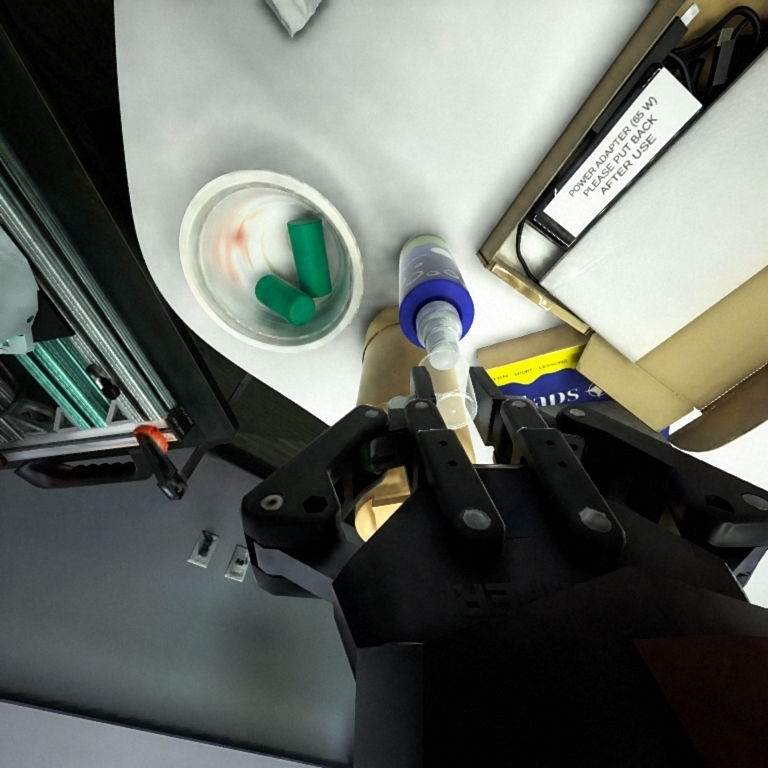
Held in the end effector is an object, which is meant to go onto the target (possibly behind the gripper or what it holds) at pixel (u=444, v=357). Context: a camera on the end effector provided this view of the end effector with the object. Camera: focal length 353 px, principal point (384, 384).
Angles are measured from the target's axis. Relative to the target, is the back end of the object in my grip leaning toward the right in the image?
Yes
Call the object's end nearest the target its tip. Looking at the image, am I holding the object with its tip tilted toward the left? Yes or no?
Yes
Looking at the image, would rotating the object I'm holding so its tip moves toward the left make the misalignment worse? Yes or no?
Yes
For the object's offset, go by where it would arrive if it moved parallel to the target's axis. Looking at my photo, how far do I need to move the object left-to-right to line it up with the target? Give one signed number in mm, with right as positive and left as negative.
+2.6 mm
